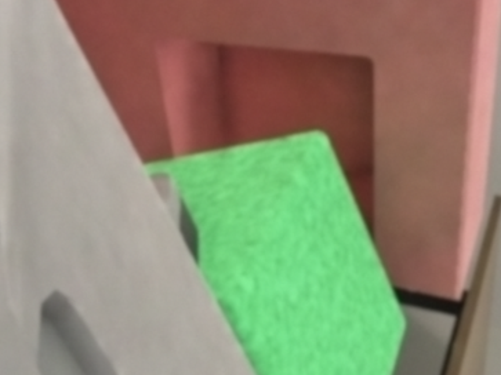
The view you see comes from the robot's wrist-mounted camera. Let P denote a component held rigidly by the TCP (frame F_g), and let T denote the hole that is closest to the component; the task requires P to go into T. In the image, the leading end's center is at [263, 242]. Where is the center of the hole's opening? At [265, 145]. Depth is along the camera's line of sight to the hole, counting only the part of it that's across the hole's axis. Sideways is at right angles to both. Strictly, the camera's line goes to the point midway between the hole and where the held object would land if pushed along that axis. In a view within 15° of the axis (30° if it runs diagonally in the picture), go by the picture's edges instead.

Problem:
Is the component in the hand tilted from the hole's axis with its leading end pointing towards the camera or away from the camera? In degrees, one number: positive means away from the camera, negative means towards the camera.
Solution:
+1
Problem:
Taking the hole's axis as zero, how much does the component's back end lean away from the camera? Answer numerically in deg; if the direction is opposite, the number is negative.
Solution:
-1
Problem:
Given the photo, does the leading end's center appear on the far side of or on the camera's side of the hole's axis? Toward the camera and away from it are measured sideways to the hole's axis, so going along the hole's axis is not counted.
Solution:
Far side
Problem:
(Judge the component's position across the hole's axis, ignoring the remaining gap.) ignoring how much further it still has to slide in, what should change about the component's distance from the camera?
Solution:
make it closer
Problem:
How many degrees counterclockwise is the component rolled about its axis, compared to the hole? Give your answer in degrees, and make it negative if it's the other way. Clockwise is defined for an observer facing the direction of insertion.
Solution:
+19
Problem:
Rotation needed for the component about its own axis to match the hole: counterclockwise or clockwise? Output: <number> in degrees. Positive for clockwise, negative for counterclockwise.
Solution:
+19
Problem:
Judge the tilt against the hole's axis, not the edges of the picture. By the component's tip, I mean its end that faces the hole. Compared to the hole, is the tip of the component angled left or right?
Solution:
Left.
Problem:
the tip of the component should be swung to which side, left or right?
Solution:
right
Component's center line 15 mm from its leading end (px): [241, 281]
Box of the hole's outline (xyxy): [153, 37, 374, 251]
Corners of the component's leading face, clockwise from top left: [126, 166], [325, 126], [408, 322], [216, 329]
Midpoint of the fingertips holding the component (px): [217, 338]
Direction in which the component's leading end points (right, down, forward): [0.40, -0.52, 0.75]
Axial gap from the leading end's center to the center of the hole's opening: 2.0 cm
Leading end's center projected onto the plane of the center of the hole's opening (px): [291, 195]
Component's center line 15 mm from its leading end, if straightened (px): [239, 281]
